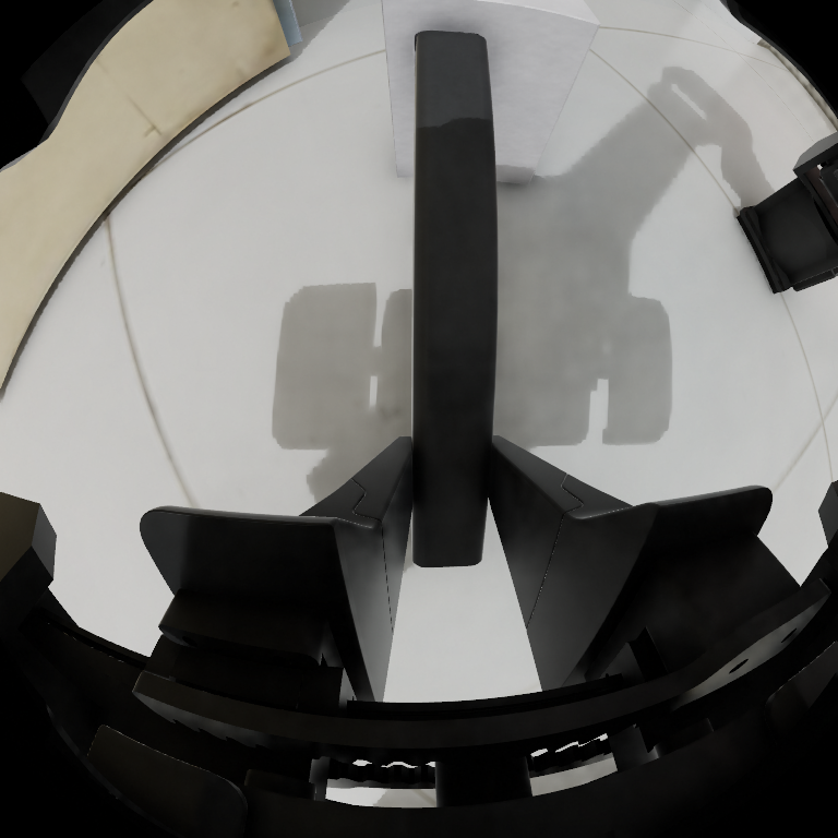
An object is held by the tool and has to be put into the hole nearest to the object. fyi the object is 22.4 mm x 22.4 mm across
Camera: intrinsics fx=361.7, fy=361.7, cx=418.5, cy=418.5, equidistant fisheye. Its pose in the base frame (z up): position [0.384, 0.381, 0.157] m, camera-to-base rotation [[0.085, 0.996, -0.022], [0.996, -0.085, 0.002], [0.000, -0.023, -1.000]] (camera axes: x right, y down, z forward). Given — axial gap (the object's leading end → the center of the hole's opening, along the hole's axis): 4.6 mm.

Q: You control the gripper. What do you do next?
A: Tilt the object's tail end 15° nearer to the camera, pivoting on its leading end. Turn it 3° anticlockwise, as seen from its tail end. Move the object 5.6 mm further from the camera. Then slide it straight in.
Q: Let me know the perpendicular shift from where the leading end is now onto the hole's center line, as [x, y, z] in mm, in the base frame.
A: [0.0, 0.1, -5.6]
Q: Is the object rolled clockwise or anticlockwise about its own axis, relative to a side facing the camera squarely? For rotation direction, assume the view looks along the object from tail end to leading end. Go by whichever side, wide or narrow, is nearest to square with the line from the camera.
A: Clockwise
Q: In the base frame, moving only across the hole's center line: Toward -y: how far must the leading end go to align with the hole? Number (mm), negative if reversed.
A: -0.1
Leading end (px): (449, 51)
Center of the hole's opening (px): (448, 57)
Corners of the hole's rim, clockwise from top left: (412, 30), (487, 34), (478, 83), (413, 81)
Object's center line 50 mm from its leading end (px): (452, 165)
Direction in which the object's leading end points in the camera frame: [0.01, -0.97, -0.23]
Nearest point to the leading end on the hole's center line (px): (448, 63)
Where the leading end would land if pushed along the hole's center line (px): (448, 45)
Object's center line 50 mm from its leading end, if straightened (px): (455, 140)
